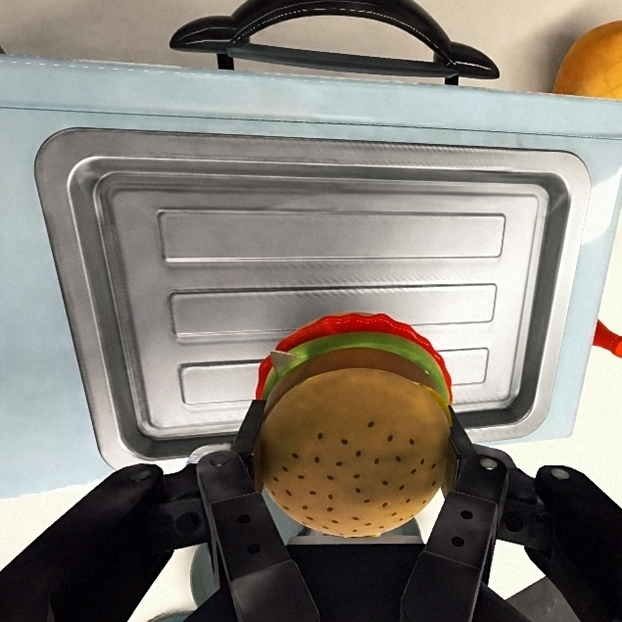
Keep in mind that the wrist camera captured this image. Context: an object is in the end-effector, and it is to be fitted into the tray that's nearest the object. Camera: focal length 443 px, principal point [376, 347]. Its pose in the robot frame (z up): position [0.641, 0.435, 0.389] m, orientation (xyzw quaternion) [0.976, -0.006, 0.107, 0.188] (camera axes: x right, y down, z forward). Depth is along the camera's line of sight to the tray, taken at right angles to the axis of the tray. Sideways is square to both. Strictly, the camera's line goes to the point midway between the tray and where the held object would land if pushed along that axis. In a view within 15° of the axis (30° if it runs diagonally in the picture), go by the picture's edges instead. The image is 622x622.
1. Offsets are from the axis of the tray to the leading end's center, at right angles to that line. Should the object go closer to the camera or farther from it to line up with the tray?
Closer
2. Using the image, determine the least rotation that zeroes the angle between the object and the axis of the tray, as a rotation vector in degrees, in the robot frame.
[-10, 9, 0]
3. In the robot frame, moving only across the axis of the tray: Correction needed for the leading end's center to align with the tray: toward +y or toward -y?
+y
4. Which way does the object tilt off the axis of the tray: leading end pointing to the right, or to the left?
Right
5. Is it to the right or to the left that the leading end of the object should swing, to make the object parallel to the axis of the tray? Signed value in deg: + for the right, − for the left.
-12
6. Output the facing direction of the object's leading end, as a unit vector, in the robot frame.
[0.15, 0.17, -0.97]
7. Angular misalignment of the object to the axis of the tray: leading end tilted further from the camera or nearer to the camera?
Nearer
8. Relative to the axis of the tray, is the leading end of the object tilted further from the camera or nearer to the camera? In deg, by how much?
Nearer, 6 degrees
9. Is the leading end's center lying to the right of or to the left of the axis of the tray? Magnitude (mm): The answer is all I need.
Left, 9.7 mm
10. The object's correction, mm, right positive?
9.7 mm
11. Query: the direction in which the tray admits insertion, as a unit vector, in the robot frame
[0.00, 0.00, -1.00]
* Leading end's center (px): [352, 380]
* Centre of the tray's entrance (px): [348, 318]
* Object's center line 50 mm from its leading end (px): [352, 468]
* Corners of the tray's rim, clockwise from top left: [63, 157], [574, 174], [530, 420], [127, 458]
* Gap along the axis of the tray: 25.0 mm
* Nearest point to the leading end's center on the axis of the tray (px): [358, 336]
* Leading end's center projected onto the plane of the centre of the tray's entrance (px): [343, 358]
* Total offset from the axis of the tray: 20.2 mm
